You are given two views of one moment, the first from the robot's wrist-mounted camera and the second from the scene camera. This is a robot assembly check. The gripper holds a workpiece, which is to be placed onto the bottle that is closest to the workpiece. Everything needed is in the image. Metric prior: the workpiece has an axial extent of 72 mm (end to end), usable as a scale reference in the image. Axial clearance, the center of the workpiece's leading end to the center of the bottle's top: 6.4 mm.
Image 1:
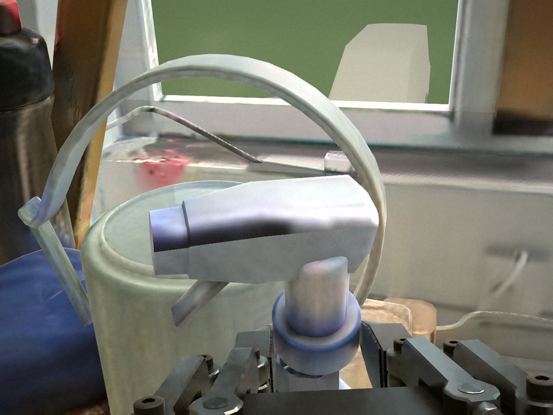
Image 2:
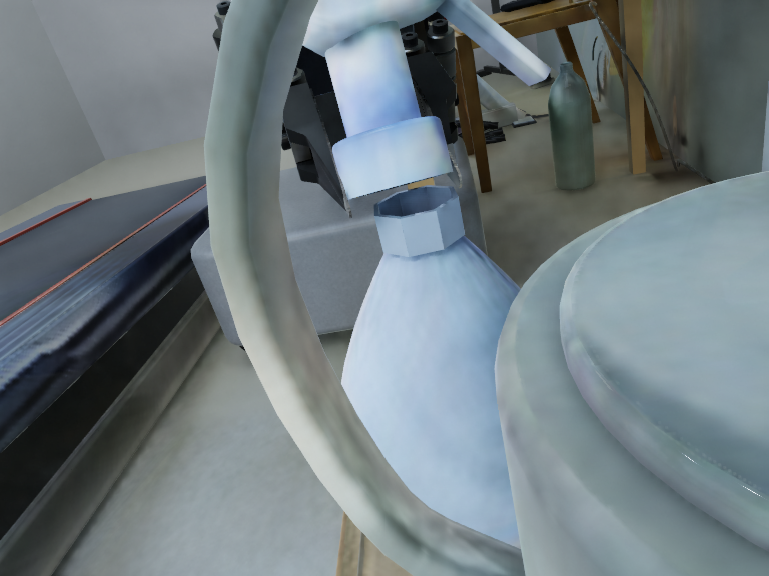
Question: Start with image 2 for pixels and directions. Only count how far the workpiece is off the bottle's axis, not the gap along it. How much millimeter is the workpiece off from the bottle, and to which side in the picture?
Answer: 3.5 mm to the left

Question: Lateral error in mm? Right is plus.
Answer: -3.5 mm
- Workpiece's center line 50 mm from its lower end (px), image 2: (353, 10)
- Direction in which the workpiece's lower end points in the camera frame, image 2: [0.26, 0.95, 0.16]
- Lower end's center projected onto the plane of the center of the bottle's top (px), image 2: (403, 206)
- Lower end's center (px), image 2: (399, 186)

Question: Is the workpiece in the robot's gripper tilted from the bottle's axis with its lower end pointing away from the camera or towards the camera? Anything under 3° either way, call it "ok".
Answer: Towards

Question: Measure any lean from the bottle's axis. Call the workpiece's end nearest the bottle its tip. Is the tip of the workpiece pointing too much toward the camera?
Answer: Yes
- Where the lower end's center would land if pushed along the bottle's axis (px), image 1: (316, 350)
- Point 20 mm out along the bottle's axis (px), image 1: (305, 311)
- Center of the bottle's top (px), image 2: (414, 200)

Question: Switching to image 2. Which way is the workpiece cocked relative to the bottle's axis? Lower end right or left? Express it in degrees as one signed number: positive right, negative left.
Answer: 2
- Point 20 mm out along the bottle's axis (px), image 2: (400, 135)
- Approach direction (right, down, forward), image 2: [0.23, 0.87, 0.45]
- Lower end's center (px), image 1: (316, 337)

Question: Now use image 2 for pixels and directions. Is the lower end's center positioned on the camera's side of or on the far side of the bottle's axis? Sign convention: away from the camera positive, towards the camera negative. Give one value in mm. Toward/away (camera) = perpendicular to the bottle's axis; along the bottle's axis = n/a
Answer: -2.7

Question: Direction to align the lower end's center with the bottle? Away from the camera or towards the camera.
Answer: Away
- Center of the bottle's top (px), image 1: (306, 354)
